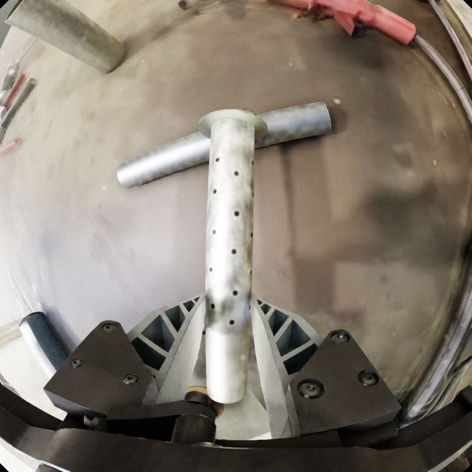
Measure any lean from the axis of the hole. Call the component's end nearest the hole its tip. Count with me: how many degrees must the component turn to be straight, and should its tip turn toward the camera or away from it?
9 degrees, away from the camera.
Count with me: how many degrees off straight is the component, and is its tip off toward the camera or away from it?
9 degrees, toward the camera.
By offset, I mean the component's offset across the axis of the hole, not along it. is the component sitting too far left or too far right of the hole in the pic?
too far right
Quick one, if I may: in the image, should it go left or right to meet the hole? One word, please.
left
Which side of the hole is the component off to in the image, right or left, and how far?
Right, 13 mm
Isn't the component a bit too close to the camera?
No
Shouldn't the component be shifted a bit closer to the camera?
Yes
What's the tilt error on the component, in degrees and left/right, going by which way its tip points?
13° right
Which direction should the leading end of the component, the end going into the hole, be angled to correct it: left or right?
left
